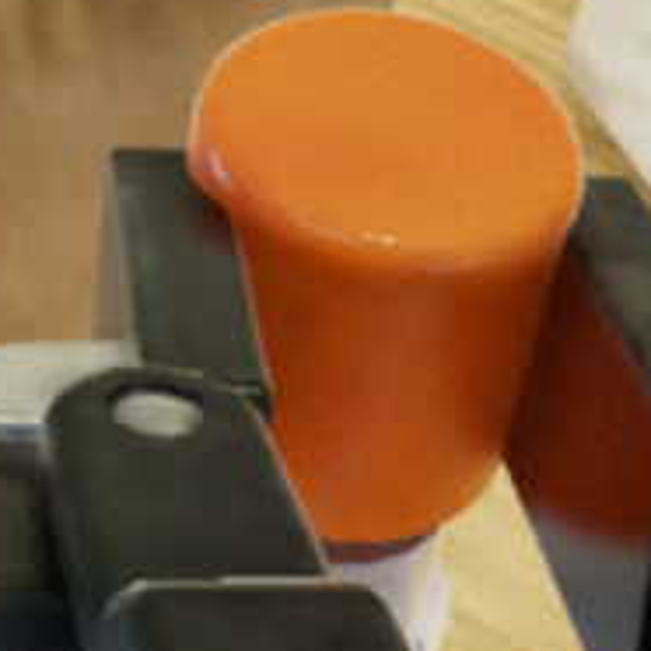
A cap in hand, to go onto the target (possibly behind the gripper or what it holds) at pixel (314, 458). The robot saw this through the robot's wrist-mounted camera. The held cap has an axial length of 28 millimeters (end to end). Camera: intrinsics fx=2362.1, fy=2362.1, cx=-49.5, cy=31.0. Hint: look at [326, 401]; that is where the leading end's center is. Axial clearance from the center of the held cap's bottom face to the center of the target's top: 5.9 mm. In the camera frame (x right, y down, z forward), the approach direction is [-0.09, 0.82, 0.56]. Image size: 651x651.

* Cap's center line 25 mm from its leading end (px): [386, 153]
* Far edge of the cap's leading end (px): [355, 280]
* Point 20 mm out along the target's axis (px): [363, 254]
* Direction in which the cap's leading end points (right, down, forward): [-0.06, 0.77, 0.64]
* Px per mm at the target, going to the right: 13.5
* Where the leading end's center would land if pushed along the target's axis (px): [312, 459]
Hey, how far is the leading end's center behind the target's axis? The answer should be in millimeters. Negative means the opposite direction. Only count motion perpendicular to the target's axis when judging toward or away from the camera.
-0.1
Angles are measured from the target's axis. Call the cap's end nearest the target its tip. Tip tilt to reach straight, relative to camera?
6° toward the camera.
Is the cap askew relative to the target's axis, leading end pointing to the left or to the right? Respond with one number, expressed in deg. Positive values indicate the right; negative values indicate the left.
0
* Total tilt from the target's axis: 6 deg
